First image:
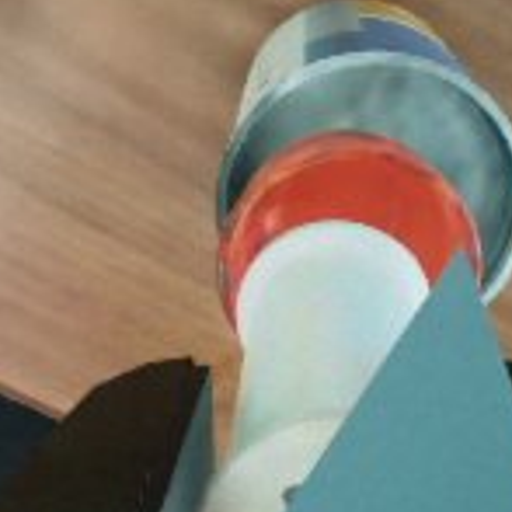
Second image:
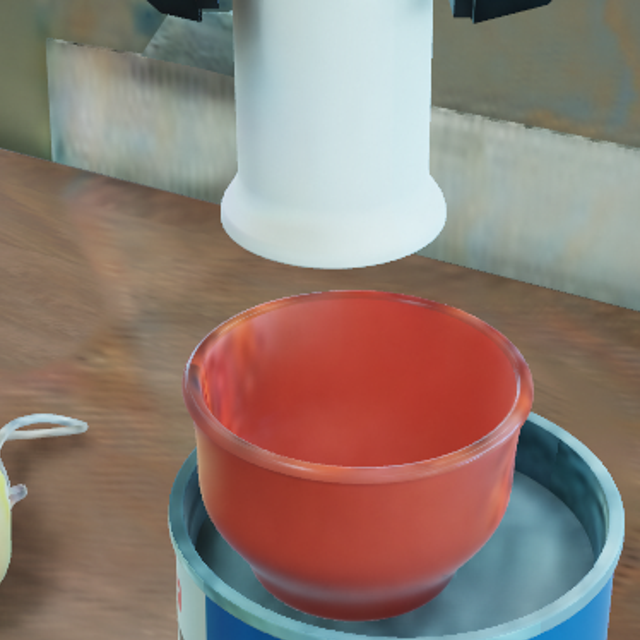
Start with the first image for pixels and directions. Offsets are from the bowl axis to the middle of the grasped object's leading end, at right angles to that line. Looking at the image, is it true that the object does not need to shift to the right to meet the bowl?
No
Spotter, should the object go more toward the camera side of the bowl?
No
